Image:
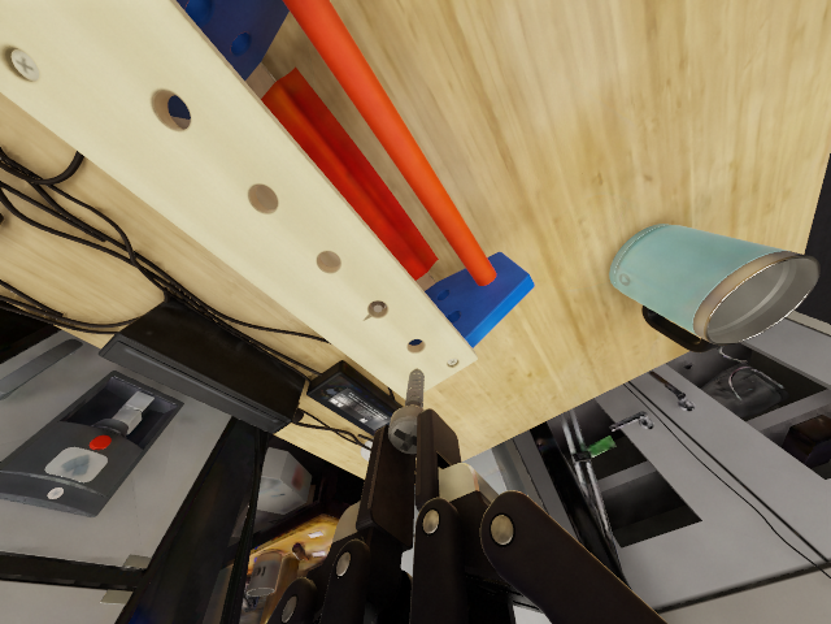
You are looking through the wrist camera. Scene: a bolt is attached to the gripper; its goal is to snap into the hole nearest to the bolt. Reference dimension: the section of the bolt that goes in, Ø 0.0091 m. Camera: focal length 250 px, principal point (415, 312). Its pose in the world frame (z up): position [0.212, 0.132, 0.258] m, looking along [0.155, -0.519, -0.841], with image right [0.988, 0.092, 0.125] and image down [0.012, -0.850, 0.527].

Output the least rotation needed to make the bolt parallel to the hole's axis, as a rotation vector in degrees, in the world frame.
[12, 12, 0]
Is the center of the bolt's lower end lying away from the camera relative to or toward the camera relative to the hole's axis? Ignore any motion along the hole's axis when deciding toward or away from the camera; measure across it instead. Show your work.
Leading end at (417, 372), hole at (416, 346)
Gap along the axis ≈ 27.9 mm
Pushed straight in, it lands at (411, 343)
Its miss has a component of 4.1 px toward the camera
Scale that way ≈ 1.1 px/mm
Offset = 4.1 / 1.1 = 3.7 mm
Final answer: toward
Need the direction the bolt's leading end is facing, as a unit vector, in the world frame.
[0.20, -0.21, -0.96]
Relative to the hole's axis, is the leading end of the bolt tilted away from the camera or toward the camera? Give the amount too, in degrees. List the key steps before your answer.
If it were straight, the bolt would be seen about 46° from end-on
It's seen about 32° from end-on
Its back end leans 46 - 32 = 14° toward the camera, so its leading end points away from the camera
Final answer: 14° away
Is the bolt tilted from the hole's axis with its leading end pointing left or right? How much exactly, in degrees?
8° right
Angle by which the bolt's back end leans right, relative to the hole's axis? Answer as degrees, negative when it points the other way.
-8
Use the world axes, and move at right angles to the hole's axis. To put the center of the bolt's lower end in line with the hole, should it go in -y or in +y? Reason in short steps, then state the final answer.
Move right ≈ 2.5 mm, along [0.97, 0.23, 0.00]
Move away from the camera ≈ 3.7 mm, along [0.23, -0.97, 0.00]
y: 2.5 × 0.23 + 3.7 × -0.97 = -3.0 mm
Final answer: -y
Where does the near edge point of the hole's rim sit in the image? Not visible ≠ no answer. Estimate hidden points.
(414, 339)
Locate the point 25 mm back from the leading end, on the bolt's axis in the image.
(414, 399)
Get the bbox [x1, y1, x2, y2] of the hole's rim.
[407, 339, 424, 353]
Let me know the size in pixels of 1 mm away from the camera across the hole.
1.1
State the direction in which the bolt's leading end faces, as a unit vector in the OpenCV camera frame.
[0.06, -0.32, 0.95]
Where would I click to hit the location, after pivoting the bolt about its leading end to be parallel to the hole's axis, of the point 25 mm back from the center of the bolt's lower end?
(423, 407)
